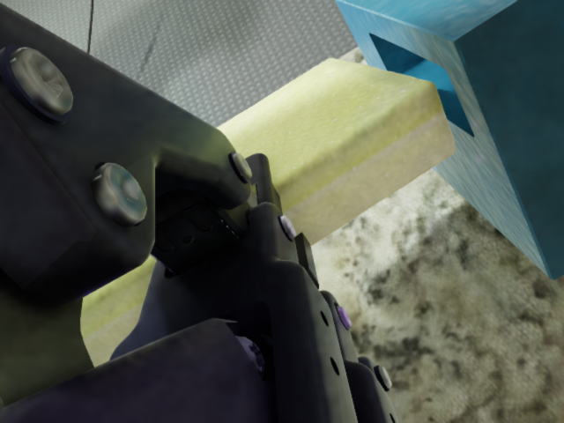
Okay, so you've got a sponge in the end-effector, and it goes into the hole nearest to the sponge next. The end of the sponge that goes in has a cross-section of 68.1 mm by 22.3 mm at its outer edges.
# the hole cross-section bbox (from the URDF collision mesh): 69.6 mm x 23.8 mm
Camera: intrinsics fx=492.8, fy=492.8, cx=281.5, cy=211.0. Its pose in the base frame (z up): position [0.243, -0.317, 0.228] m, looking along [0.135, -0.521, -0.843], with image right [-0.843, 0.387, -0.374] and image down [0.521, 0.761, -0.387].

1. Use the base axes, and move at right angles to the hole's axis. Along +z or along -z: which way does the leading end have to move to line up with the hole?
-z

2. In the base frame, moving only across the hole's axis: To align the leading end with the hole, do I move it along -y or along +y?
-y

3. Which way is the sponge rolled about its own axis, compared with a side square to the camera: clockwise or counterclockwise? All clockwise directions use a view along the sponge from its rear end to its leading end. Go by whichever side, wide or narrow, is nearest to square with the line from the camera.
clockwise

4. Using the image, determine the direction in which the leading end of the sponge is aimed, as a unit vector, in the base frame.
[-0.98, -0.11, -0.16]

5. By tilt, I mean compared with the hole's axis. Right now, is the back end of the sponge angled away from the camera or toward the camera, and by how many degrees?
Toward the camera, 11 degrees

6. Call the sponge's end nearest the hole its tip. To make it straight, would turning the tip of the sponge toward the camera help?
Yes

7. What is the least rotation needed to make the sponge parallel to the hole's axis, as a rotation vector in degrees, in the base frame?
[0, 9, -7]

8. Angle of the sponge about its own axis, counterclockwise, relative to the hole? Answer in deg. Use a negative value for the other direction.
-1

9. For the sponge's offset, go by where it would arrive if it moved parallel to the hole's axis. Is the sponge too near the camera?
Yes

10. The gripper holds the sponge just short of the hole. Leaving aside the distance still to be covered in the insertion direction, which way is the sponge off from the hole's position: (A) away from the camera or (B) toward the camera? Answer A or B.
B
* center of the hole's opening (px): (413, 76)
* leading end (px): (387, 94)
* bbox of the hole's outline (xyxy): [367, 31, 475, 138]
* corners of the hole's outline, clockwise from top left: (367, 31), (445, 67), (475, 138), (392, 82)
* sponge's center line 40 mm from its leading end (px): (281, 160)
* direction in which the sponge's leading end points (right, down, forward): [0.84, -0.53, 0.07]
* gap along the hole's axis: 12 mm
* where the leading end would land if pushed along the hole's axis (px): (420, 73)
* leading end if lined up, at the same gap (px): (382, 96)
